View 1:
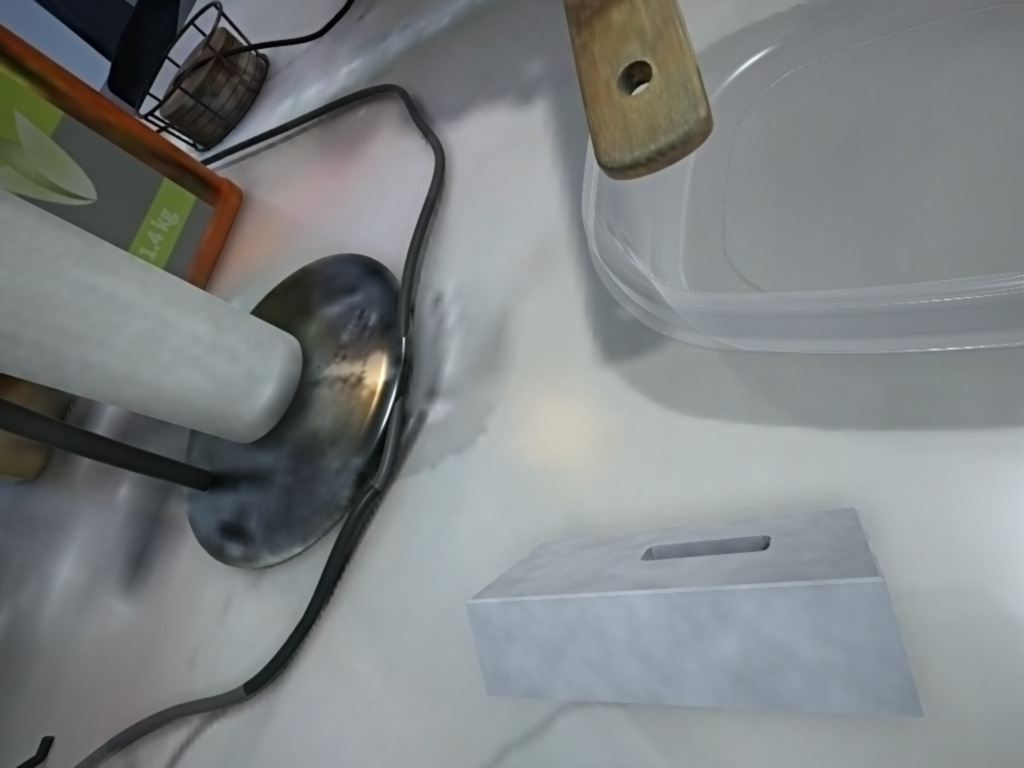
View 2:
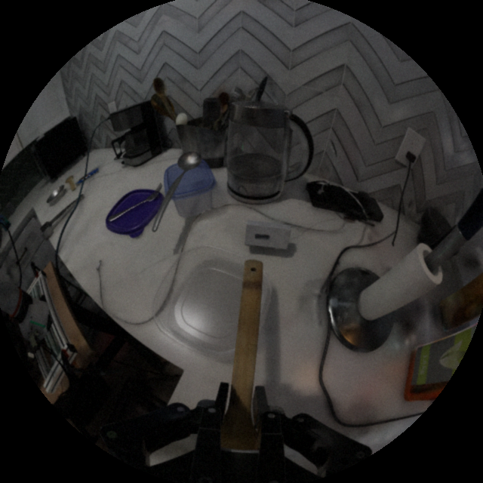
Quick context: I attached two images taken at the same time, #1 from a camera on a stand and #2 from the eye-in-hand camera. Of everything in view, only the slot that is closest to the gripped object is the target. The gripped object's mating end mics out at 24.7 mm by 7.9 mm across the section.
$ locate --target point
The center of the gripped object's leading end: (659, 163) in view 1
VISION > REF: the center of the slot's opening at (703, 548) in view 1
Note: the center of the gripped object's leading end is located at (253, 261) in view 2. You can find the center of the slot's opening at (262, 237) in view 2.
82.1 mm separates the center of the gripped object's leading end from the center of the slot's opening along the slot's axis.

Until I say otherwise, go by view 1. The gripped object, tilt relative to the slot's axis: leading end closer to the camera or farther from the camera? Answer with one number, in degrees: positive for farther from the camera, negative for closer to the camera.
-12

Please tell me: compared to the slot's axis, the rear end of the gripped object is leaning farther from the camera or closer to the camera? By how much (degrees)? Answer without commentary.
12 degrees farther

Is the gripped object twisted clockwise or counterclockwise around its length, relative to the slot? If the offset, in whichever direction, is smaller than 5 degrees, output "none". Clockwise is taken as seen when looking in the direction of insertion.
none

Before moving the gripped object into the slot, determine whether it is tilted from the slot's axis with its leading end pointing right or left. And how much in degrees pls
2 degrees left

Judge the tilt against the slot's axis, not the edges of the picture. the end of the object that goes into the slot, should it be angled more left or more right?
right

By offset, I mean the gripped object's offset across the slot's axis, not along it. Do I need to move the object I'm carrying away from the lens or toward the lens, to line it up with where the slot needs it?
I need to move it away from the lens.

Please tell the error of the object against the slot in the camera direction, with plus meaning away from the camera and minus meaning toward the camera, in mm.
-3.7 mm
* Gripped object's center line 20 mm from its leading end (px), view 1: (639, 86)
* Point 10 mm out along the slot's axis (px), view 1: (691, 502)
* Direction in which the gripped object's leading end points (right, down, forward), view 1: [0.15, 0.96, -0.25]
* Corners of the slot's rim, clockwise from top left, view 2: (255, 233), (270, 235), (269, 240), (254, 238)
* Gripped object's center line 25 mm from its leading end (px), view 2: (252, 275)
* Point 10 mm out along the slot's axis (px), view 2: (262, 239)
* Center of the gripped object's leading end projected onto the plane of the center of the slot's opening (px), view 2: (255, 235)
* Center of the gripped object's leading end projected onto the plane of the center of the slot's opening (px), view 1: (762, 545)

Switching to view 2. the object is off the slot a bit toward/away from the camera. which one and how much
toward, 2.7 mm

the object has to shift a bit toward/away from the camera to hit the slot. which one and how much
away, 2.7 mm
